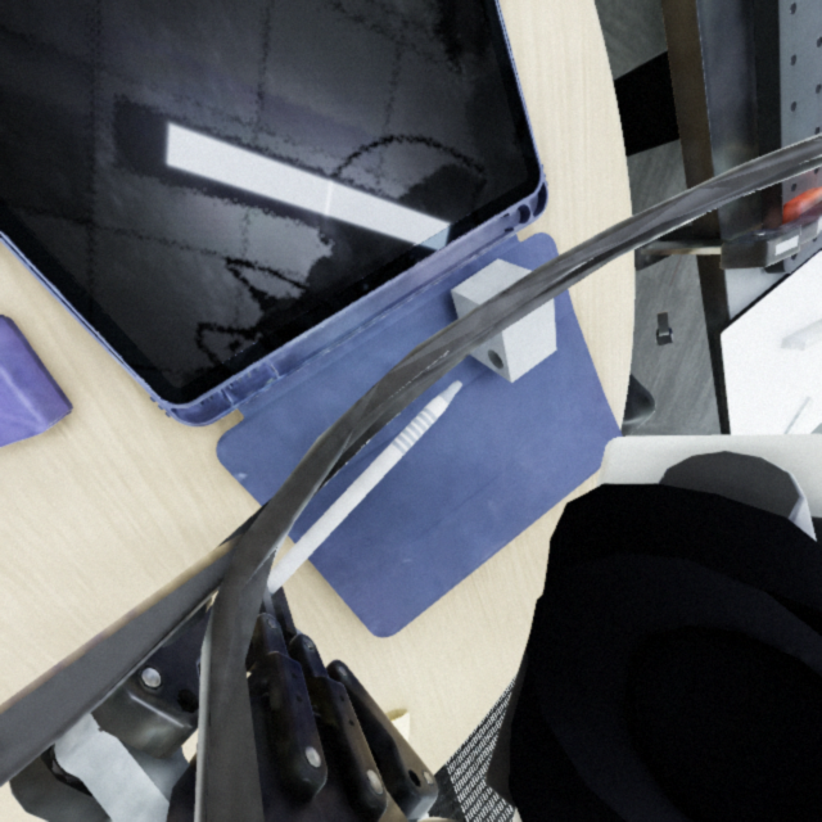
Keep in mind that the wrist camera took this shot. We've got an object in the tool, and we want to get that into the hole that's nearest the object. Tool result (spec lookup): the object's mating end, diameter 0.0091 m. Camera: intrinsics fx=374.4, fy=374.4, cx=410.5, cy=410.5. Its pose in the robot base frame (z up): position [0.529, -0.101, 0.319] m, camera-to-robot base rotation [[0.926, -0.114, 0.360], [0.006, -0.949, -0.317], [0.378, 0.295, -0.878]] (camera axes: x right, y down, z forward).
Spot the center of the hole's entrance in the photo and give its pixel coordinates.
(495, 359)
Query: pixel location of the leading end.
(460, 382)
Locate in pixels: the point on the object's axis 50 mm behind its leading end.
(397, 448)
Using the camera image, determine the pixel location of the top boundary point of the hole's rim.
(488, 350)
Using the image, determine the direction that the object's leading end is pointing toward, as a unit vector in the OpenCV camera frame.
[0.68, -0.71, 0.18]
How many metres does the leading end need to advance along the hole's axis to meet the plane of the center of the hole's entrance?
0.0293 m
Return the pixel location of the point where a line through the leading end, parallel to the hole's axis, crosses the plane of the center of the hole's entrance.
(501, 352)
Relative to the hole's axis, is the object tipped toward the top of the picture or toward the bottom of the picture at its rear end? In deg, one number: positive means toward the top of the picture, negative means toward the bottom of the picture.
-11
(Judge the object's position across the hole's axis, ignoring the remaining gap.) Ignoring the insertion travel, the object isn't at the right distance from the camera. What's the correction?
Move it farther from the camera.
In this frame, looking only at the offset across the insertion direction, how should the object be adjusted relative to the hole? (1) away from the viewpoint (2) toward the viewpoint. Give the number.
1
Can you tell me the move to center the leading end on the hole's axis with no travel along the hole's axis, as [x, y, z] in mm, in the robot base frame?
[3.4, -5.8, -10.0]
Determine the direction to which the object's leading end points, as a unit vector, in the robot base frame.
[0.77, 0.62, -0.11]
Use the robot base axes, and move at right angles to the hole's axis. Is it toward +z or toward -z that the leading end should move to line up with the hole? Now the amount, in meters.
-z, 0.0100 m
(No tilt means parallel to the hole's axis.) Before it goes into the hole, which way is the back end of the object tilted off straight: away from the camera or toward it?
The back end is tilted 2° toward the camera.
